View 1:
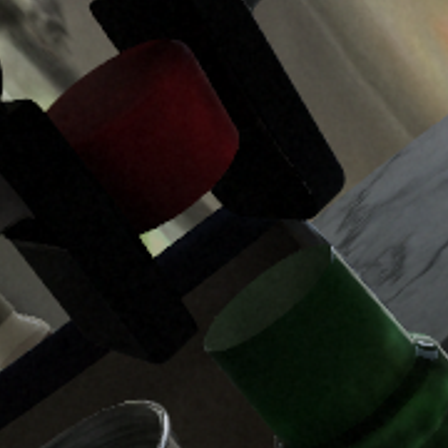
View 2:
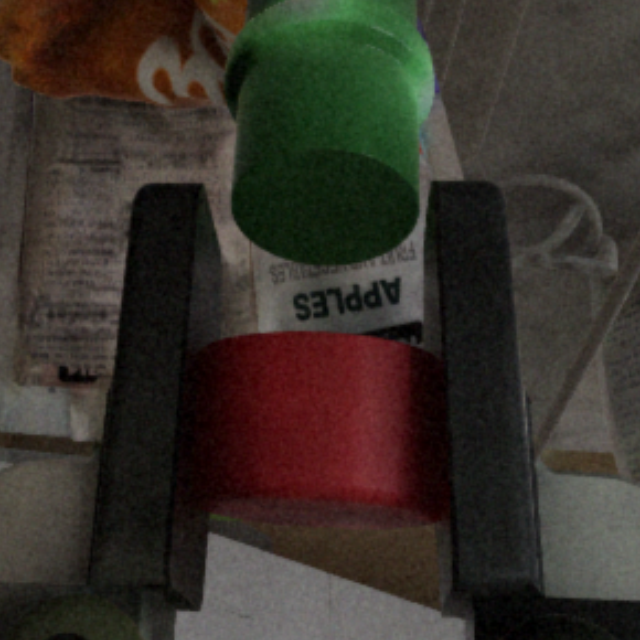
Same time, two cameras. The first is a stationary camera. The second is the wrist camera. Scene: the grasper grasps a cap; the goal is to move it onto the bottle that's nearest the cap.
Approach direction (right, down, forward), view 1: [0.66, 0.73, 0.16]
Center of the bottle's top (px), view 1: (265, 297)
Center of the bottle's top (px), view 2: (324, 211)
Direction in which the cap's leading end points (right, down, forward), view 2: [0.07, -0.90, 0.43]

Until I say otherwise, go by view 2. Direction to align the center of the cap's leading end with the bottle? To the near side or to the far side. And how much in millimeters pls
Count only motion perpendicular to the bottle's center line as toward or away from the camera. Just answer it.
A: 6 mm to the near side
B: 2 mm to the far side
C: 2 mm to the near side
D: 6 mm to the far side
B

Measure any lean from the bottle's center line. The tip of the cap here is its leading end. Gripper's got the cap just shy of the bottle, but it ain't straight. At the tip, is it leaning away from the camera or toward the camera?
Toward

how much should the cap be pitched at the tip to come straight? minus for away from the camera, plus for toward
-17°
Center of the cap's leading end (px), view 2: (318, 363)
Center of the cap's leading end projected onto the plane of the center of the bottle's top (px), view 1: (257, 298)
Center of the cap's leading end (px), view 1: (157, 181)
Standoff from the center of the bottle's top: 21 mm
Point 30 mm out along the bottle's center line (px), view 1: (118, 123)

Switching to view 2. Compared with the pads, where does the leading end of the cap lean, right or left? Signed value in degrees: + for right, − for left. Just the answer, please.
+1
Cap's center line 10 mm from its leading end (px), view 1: (117, 121)
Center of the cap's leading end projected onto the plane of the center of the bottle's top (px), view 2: (323, 198)

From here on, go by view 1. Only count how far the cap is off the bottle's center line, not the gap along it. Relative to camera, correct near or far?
Near

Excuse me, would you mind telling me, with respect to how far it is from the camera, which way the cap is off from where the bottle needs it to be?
Too far from the camera
